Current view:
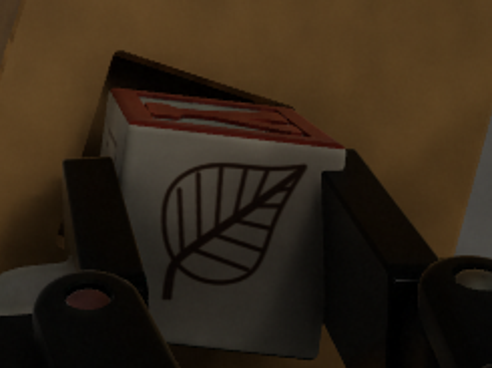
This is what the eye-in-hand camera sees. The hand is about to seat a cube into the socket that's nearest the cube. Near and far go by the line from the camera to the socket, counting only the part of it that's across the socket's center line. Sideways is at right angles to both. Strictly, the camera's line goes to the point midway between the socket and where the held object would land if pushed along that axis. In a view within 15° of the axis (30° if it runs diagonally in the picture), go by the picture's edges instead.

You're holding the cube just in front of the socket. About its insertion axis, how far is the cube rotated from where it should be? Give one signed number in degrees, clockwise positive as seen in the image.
-12°
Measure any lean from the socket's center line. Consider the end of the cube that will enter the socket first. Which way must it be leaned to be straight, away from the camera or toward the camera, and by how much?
Toward the camera, 6°
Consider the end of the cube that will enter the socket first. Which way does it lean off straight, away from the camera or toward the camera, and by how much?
Away from the camera, 6°
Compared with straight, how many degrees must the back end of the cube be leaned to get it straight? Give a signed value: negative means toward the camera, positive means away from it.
+6°
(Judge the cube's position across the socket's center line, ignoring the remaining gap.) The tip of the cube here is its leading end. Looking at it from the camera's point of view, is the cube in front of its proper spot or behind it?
behind
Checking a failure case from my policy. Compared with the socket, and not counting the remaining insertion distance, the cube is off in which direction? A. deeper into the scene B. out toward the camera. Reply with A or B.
A
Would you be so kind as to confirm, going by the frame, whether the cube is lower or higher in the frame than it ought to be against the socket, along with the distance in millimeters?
Lower, 1 mm
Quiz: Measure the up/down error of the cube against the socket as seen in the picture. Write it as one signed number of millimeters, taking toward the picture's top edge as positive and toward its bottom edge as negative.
-1 mm
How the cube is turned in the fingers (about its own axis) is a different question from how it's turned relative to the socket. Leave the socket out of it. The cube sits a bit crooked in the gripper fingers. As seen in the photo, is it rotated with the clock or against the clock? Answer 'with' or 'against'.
with
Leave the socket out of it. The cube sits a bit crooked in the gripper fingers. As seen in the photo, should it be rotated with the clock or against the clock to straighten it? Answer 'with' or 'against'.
against
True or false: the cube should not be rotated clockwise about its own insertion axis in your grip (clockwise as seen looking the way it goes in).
True
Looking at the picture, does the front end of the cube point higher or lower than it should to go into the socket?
higher
